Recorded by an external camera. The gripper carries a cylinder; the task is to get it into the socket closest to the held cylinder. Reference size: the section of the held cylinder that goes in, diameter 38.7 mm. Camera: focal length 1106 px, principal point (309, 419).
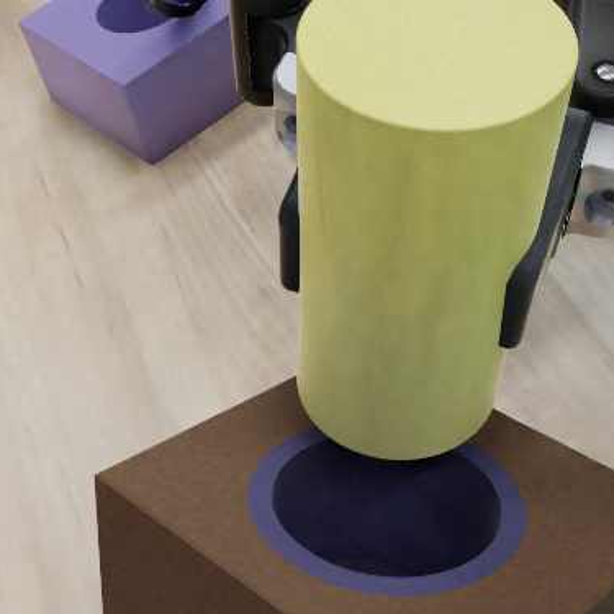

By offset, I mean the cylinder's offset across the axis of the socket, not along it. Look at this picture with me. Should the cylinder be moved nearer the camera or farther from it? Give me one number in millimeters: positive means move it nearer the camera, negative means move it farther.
+23.7 mm
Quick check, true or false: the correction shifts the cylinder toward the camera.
True
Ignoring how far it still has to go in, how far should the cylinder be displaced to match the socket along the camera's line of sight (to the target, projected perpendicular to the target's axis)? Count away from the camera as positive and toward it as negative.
-23.7 mm
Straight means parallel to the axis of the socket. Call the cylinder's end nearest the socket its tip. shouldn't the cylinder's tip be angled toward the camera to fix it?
yes
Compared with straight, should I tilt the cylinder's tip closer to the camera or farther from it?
Closer to the camera.
